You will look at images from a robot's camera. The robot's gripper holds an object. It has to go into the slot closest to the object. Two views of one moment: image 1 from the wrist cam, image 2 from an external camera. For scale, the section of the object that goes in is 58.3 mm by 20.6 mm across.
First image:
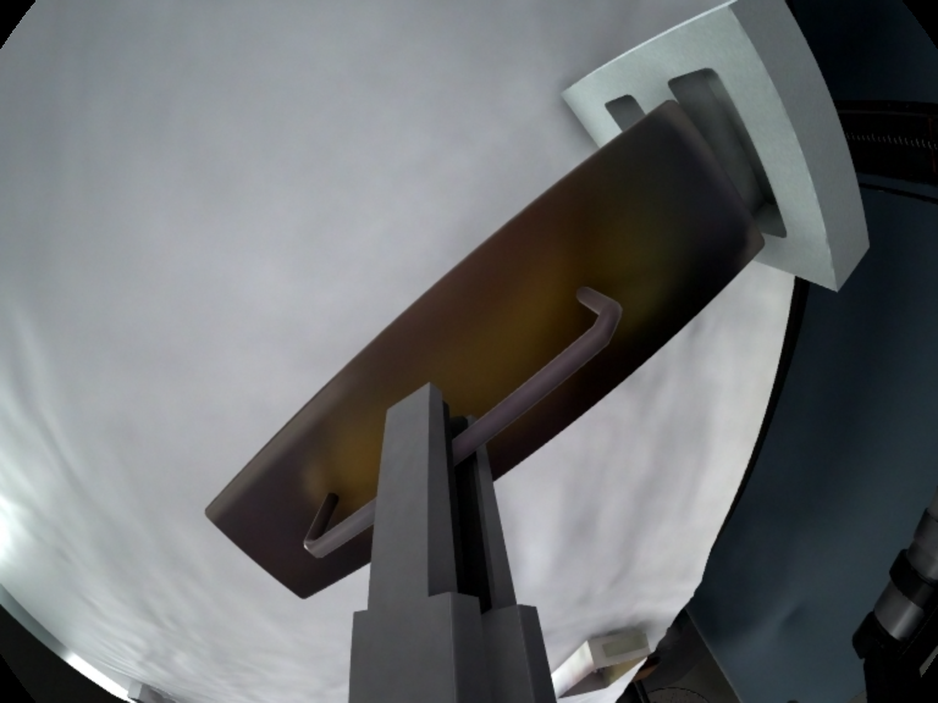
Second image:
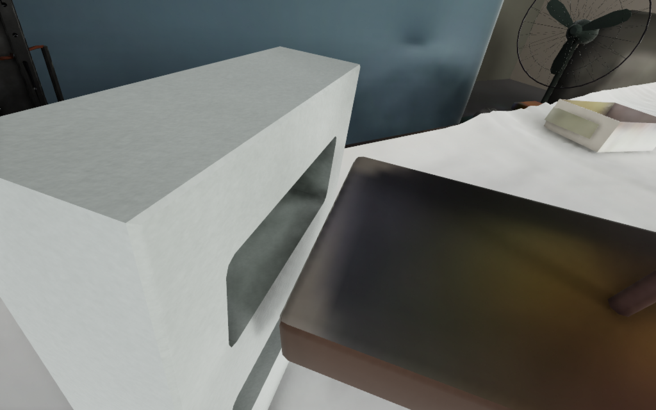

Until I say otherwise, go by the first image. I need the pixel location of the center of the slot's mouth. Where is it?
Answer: (732,157)
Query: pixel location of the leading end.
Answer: (711,175)
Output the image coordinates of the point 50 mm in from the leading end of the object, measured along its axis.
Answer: (612,260)
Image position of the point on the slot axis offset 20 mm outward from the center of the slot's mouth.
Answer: (698,187)
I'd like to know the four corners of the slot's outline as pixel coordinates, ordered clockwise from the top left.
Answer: (664,80), (712,65), (789,239), (741,227)
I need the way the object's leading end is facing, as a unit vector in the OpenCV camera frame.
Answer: [0.76, -0.64, -0.15]
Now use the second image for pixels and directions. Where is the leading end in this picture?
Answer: (323,241)
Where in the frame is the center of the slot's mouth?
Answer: (295,219)
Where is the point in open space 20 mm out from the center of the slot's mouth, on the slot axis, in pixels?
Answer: (370,243)
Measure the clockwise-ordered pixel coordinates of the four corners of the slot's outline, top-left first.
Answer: (337,133), (325,199), (229,353), (225,264)
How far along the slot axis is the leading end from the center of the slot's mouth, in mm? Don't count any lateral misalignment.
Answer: 7.6 mm
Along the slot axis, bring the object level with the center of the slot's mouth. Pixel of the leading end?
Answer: (297,232)
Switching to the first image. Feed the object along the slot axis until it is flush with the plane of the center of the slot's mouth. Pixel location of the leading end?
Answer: (723,164)
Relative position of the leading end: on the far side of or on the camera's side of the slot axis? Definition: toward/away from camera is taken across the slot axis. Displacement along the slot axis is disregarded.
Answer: Far side
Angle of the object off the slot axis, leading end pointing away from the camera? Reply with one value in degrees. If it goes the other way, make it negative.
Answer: 1
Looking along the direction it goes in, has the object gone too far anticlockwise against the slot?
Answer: Yes
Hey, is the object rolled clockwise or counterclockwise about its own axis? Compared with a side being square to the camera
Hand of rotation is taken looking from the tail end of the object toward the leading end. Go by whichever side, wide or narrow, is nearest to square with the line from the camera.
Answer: Clockwise
